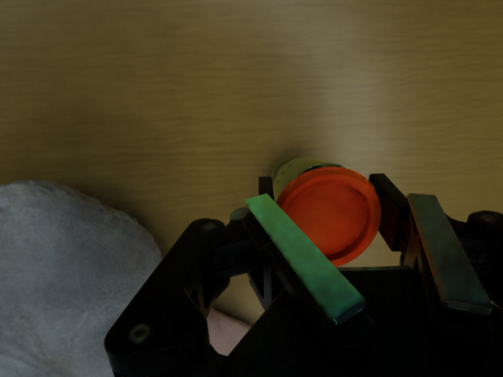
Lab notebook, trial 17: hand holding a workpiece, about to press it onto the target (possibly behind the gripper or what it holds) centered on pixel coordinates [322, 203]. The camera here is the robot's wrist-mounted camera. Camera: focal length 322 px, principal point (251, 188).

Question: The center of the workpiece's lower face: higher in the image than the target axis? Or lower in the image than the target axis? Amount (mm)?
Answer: 0 mm

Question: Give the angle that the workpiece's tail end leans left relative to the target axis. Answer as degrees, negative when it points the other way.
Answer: +5.3

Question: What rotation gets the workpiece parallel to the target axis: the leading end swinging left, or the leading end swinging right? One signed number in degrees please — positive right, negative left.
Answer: -5.3

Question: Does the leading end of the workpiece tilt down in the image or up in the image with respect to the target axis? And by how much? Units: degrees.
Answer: 7.5 deg up
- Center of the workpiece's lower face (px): (325, 217)
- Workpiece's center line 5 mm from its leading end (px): (327, 222)
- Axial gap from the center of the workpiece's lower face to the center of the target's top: 23 mm
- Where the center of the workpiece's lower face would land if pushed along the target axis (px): (311, 203)
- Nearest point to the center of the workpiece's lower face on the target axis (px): (337, 216)
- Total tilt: 9.2 deg
